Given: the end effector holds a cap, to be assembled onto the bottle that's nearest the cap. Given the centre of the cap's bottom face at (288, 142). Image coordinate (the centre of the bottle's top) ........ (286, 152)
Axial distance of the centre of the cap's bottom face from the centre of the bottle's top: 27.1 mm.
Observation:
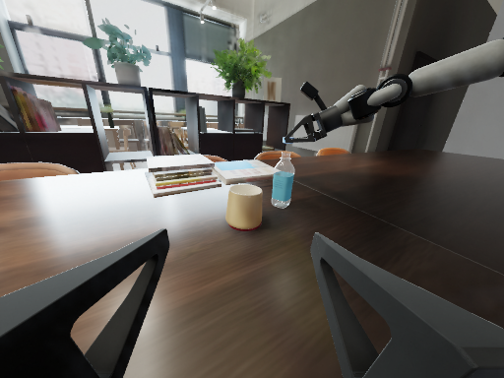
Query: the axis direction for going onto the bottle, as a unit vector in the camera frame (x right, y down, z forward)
[-0.04, 0.93, 0.35]
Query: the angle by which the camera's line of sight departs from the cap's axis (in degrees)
85
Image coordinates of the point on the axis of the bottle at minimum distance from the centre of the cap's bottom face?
(287, 143)
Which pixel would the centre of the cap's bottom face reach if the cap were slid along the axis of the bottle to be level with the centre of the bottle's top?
(286, 152)
